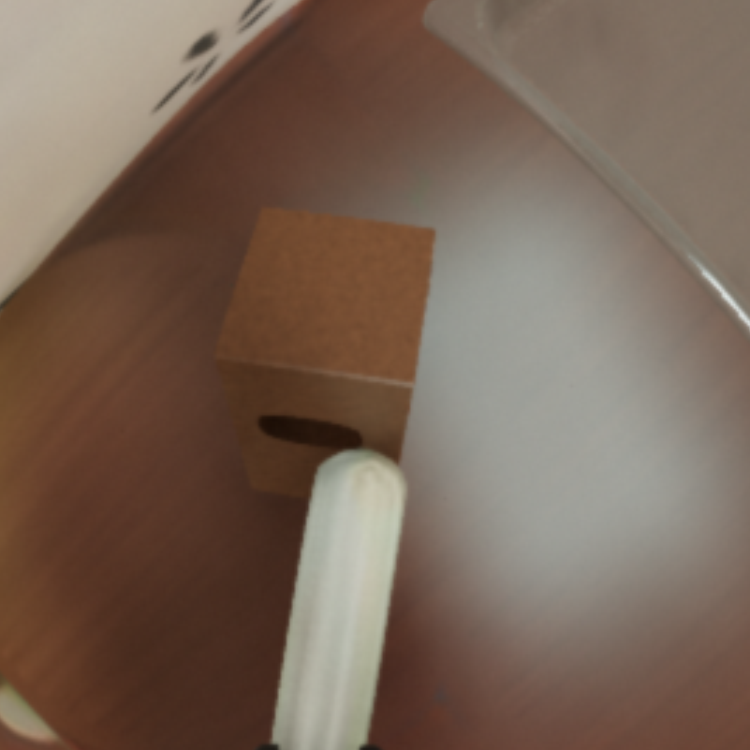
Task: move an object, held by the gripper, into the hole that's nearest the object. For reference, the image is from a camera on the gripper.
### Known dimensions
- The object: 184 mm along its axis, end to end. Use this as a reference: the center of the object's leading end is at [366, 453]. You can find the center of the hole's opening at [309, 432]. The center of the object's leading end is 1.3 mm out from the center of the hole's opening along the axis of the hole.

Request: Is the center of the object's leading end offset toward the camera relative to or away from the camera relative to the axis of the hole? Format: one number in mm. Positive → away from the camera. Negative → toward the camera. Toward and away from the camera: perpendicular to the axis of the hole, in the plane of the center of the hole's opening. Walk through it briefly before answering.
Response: Leading end at [366, 453], hole at [309, 432]
Gap along the axis ≈ 1.3 mm
Pushed straight in, it lands at [367, 448]
Its miss has a component of 4.2 px away from the camera
Scale that way ≈ 2.26 px/mm
Offset = 4.2 / 2.26 = 1.9 mm
So: 1.9
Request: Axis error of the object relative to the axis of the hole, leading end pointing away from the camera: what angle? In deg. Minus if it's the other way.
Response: 11
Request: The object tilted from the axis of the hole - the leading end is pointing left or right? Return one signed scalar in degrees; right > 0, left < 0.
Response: 0
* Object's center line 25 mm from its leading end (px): [346, 567]
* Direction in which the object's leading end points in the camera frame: [0.16, -0.81, 0.57]
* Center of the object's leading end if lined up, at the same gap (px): [308, 438]
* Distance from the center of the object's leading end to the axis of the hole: 11.6 mm
